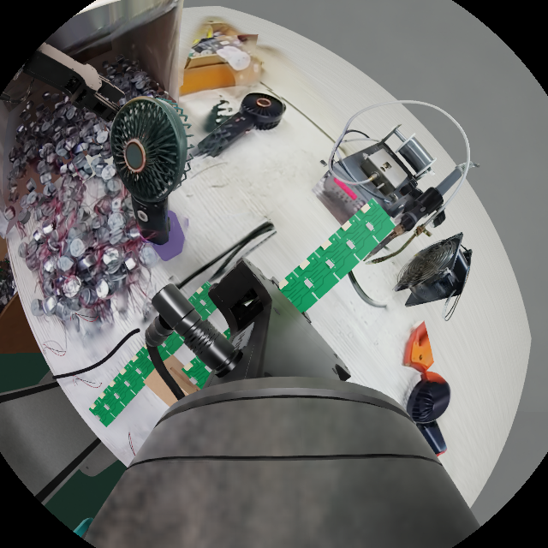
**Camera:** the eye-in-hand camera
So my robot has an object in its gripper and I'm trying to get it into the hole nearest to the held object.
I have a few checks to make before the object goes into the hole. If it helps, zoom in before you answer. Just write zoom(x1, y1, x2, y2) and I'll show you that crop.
zoom(140, 340, 240, 440)
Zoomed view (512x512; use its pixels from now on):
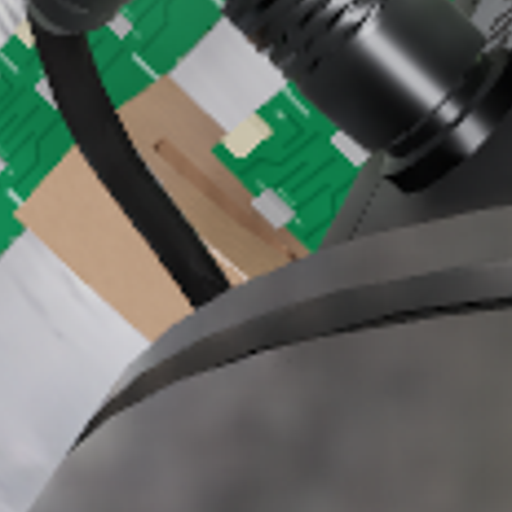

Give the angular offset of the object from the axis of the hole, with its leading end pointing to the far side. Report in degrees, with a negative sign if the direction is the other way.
12

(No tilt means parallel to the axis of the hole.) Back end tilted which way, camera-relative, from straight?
Toward the camera.

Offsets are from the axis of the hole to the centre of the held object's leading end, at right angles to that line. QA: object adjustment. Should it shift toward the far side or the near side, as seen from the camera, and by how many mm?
Near side, 3.4 mm
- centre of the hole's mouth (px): (226, 206)
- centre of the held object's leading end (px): (267, 212)
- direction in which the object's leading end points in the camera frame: [-0.74, 0.67, 0.08]
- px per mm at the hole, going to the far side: 2.4
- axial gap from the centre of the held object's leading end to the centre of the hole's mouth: 3.2 mm
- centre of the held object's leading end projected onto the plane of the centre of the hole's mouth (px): (257, 223)
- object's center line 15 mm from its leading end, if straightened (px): (318, 160)
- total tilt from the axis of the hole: 13°
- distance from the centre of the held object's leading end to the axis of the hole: 6.9 mm
